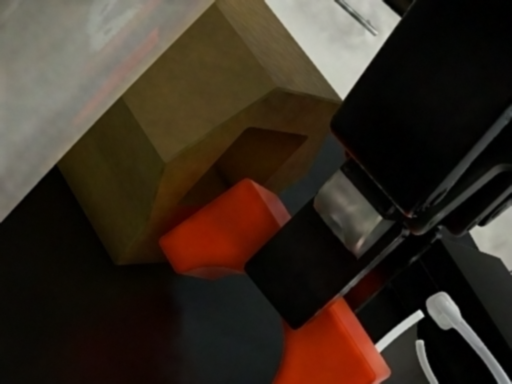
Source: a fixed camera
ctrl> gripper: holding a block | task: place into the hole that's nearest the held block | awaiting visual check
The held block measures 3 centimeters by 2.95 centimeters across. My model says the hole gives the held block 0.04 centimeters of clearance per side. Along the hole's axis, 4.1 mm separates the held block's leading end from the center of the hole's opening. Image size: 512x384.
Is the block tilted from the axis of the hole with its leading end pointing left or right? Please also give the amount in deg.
Right, 2°
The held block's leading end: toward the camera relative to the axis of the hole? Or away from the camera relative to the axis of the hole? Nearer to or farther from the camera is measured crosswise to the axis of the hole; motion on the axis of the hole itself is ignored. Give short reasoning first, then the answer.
Leading end at [218, 215], hole at [244, 169]
Gap along the axis ≈ 4.1 mm
Pushed straight in, it lands at [211, 203]
Its miss has a component of 9.7 px away from the camera
Scale that way ≈ 1.48 px/mm
Offset = 9.7 / 1.48 = 6.6 mm
So: Away
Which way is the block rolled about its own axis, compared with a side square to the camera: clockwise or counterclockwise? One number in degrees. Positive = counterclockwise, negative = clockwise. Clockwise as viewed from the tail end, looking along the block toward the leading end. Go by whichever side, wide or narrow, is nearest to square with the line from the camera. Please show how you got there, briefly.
Across its leading end, its midline runs from [175, 245] to [262, 184]
Square to the camera, that would run from [172, 243] to [264, 186]
So it's rolled about 12° counterclockwise
So: 12
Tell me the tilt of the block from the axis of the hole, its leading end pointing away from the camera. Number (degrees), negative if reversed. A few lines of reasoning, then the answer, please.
Leading end at [218, 215]
50 mm back along its center line: [314, 370]
If it were straight, that would be at [317, 365]
The difference has a component of 4.2 px away from the camera
At about 0.77 px/mm, that's 4.2 / 0.77 = 5.5 mm
Its tail end leans asin(5.5 / 50) = 6° that way, so its leading end points toward the camera
So: -6
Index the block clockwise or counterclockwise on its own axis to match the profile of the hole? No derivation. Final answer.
Counterclockwise
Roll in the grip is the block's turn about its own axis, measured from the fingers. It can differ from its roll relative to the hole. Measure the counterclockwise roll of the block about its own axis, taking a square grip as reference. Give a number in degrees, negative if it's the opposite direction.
-10
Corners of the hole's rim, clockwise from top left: [247, 126], [310, 136], [241, 206], [175, 205]
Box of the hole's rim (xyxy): [175, 126, 310, 206]
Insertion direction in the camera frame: [-0.52, -0.76, 0.39]
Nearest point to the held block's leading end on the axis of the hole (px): [252, 181]
